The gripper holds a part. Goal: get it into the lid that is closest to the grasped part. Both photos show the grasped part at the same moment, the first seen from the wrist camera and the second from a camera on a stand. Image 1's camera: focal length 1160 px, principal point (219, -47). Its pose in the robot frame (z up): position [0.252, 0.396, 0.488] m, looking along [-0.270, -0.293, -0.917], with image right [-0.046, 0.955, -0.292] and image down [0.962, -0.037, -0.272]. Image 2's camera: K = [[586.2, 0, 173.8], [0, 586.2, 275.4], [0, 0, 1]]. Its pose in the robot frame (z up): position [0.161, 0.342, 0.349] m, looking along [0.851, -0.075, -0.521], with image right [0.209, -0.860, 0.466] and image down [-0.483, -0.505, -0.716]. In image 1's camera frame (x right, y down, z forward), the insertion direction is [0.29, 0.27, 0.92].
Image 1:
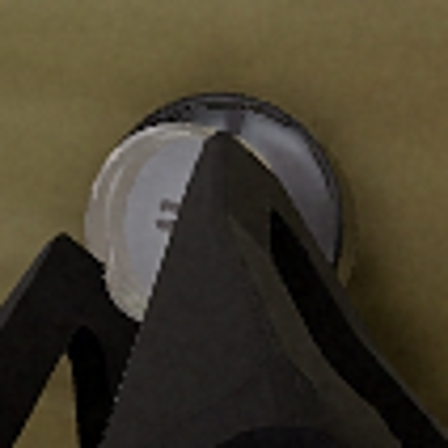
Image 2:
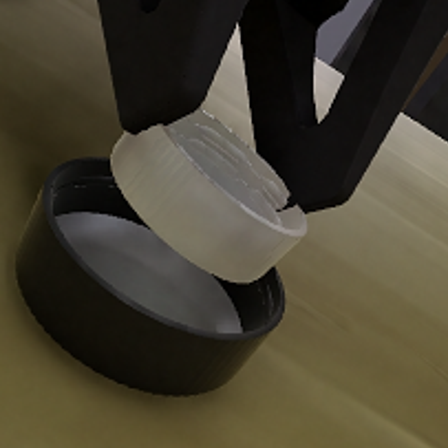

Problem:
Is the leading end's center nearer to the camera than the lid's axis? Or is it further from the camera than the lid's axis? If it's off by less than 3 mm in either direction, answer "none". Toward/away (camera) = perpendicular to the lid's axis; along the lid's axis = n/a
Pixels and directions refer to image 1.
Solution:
none
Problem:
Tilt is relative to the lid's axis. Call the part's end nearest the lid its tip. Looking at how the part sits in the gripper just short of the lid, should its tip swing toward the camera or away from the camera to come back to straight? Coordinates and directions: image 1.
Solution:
Its tip should swing 9° away from the camera.
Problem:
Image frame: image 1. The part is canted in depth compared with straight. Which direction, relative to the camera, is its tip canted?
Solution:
Toward the camera
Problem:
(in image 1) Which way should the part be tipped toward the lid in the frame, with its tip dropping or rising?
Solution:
dropping
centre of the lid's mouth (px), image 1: (212, 223)
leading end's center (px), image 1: (203, 224)
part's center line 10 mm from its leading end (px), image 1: (172, 224)
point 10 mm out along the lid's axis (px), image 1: (193, 220)
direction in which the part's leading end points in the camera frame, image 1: [0.45, 0.19, 0.87]
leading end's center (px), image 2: (187, 212)
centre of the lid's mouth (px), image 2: (172, 237)
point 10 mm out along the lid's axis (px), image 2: (203, 187)
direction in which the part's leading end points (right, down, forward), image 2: [-0.61, 0.65, 0.44]
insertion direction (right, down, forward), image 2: [-0.47, 0.72, 0.52]
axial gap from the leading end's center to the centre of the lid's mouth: 5 mm
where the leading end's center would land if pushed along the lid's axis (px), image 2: (172, 236)
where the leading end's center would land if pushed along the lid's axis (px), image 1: (212, 225)
